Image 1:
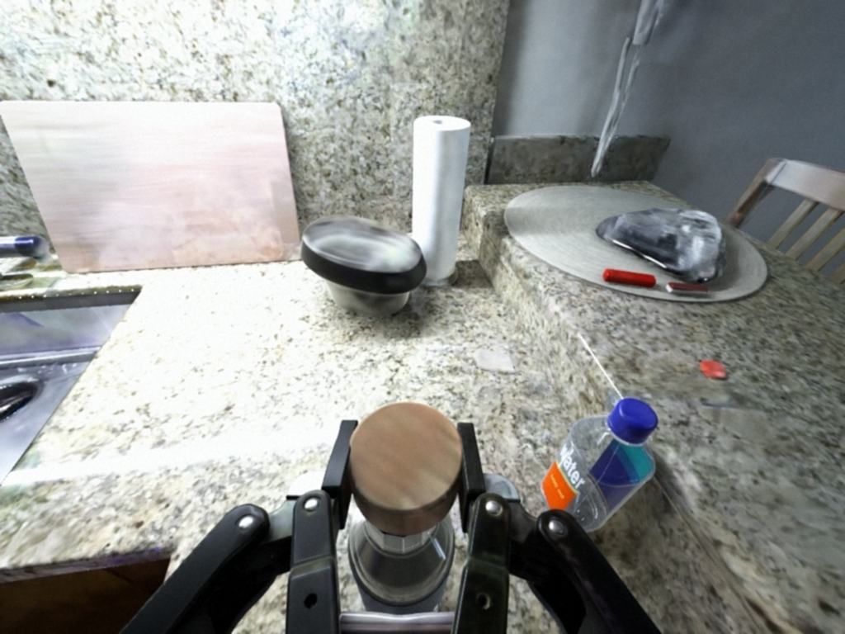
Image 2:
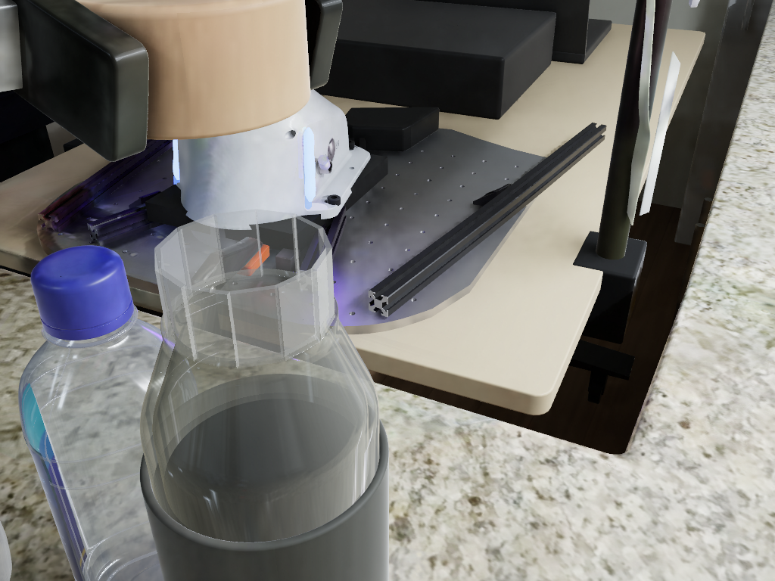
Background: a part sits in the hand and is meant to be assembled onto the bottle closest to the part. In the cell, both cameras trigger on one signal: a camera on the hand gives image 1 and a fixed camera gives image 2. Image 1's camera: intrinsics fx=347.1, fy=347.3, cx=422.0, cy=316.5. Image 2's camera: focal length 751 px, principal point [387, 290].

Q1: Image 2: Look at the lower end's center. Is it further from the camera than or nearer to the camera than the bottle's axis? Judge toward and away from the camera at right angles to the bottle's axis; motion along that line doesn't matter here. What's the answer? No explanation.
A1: Further
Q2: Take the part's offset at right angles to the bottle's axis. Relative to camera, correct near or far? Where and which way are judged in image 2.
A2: Near
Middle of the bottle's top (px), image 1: [400, 495]
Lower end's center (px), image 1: [405, 475]
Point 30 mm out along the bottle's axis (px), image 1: [400, 467]
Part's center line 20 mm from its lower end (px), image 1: [405, 453]
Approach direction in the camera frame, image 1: [-0.03, 0.76, 0.65]
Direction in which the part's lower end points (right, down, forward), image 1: [-0.03, 0.75, 0.66]
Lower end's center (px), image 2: [198, 101]
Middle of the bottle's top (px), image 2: [243, 247]
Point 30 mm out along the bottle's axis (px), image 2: [228, 121]
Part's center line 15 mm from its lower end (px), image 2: [187, 27]
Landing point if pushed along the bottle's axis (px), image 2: [218, 245]
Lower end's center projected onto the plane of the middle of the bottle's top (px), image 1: [405, 507]
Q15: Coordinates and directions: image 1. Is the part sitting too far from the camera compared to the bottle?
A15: No
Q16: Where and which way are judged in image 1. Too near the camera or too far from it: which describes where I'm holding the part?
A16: Too near the camera.
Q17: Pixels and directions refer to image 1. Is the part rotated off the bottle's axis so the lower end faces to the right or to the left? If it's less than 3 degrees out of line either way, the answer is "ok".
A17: ok
